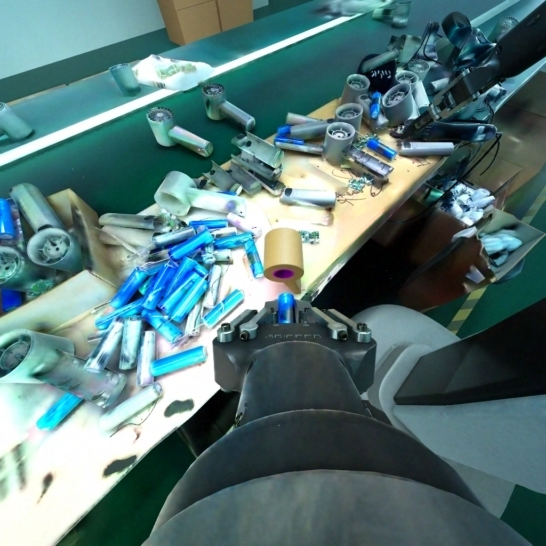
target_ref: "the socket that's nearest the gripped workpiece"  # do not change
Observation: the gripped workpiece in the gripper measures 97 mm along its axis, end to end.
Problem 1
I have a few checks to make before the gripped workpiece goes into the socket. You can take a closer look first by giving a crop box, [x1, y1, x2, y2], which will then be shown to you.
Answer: [230, 240, 330, 340]
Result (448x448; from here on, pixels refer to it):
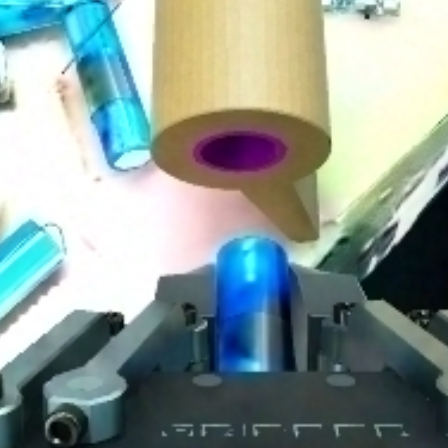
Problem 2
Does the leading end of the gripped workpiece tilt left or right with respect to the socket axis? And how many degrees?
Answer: 0 degrees
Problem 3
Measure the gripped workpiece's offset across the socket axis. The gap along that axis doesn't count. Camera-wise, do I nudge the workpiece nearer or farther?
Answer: farther
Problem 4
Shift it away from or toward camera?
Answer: Away
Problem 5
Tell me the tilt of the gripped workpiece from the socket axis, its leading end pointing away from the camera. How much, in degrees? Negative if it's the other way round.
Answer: 15
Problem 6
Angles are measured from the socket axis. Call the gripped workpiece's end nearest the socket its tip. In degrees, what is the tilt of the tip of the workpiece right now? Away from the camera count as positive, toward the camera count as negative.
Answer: +15°
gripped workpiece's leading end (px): (251, 255)
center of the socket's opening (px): (240, 153)
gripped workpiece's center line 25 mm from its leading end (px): (253, 344)
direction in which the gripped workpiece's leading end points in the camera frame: [0.02, -0.75, 0.66]
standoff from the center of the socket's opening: 30.3 mm
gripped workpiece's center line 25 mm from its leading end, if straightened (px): (253, 354)
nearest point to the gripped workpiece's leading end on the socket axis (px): (241, 260)
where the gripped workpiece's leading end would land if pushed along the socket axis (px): (249, 147)
